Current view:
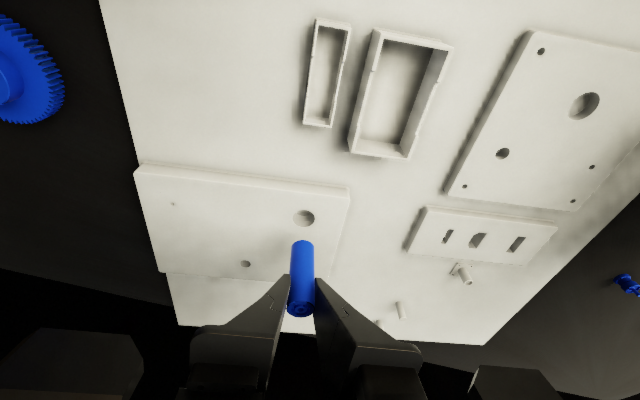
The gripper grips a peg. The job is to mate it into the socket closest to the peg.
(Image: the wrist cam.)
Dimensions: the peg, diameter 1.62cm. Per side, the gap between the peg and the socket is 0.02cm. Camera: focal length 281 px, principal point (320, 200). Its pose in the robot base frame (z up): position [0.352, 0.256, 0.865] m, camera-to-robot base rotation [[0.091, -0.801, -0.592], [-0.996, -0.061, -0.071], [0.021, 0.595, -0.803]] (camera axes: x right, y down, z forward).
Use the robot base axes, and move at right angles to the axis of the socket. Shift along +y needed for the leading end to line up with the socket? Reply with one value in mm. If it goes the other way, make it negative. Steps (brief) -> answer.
Move right ≈ -0.2 mm, along [0.03, -1.00, 0.00]
Move farther from the camera ≈ -5.7 mm, along [-1.00, -0.03, 0.00]
y: -0.2 × -1.0 + -5.7 × -0.03 = 0.4 mm
So: 0.4
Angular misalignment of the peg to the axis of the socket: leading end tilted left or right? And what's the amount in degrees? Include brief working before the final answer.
Leading end at (302, 247)
30 mm back along its center line: (301, 282)
If it were straight, that would be at (301, 283)
The difference has a component of 0.2 px right
At about 1.61 px/mm, that's 0.2 / 1.61 = 0.1 mm
Its tail end leans asin(0.1 / 30) = 0° that way
So: 0°
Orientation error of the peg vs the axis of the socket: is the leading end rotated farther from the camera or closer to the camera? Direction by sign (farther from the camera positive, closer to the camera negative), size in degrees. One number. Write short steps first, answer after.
Leading end at (302, 247)
30 mm back along its center line: (301, 282)
If it were straight, that would be at (301, 283)
The difference has a component of 0.5 px closer to the camera
At about 1.01 px/mm, that's 0.5 / 1.01 = 0.5 mm
Its tail end leans asin(0.5 / 30) = 1° that way, so its leading end points farther from the camera
So: 1
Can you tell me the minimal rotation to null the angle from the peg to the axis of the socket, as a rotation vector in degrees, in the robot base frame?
[0, -1, 0]
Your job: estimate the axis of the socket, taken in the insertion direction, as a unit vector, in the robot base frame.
[0.00, 0.00, -1.00]
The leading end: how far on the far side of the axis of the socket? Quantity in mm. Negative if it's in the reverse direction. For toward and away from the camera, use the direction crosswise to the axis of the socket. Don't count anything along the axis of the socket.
5.7
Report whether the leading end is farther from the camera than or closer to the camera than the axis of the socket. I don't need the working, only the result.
Farther
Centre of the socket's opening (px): (303, 218)
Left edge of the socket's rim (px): (292, 218)
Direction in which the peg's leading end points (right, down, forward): [-0.03, -0.58, 0.81]
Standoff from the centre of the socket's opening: 24.9 mm
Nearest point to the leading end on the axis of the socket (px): (302, 242)
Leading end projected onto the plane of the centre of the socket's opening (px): (303, 224)
